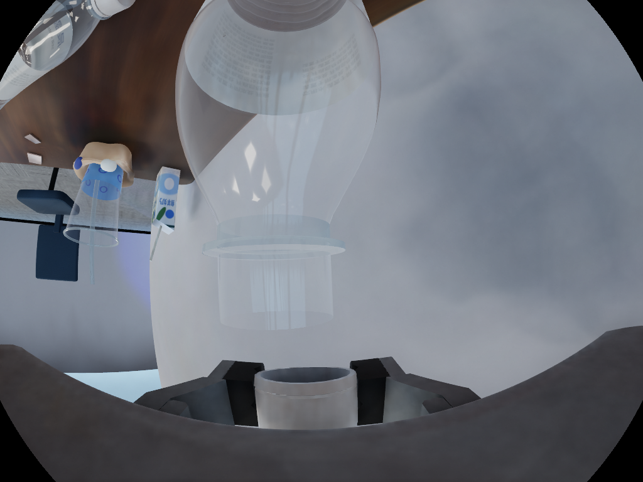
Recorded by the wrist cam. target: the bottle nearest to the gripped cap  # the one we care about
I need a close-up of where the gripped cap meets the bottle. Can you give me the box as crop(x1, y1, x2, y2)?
crop(150, 212, 420, 482)
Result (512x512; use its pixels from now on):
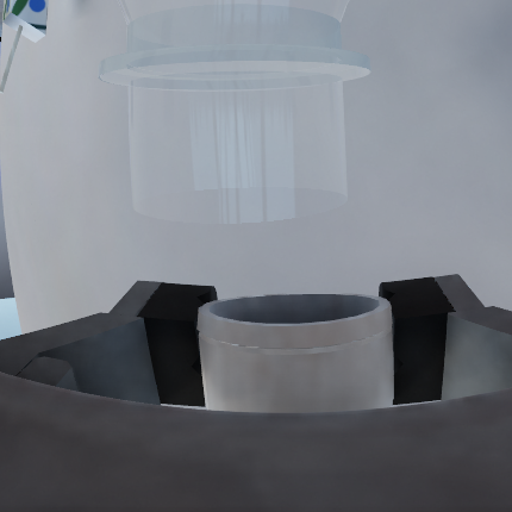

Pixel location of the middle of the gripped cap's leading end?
(294, 306)

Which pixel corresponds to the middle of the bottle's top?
(235, 83)

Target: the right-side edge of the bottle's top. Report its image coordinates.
(367, 79)

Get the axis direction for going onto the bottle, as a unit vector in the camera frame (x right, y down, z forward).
[-0.05, -0.99, 0.14]

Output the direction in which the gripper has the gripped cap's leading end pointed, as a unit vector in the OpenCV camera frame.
[-0.05, -0.94, 0.35]

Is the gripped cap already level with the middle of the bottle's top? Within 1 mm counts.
no

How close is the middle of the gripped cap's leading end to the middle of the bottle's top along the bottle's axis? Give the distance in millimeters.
35.2 mm

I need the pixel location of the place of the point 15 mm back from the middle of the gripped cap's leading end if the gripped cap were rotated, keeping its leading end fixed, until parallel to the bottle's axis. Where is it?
(299, 382)

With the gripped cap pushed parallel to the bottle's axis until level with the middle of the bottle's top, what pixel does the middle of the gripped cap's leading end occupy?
(282, 90)

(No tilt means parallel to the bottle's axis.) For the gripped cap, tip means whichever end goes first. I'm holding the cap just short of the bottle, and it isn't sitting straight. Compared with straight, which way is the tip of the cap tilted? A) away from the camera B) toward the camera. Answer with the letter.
A

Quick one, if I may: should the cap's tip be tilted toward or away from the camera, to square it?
Toward

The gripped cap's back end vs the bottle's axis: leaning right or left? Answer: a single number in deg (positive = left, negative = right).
2

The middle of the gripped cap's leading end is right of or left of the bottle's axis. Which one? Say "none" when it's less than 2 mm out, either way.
right

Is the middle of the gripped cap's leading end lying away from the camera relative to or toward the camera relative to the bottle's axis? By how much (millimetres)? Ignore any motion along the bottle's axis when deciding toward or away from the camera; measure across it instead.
away, 15.6 mm

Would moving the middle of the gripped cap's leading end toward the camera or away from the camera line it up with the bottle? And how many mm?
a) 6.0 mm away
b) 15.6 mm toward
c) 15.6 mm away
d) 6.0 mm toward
b
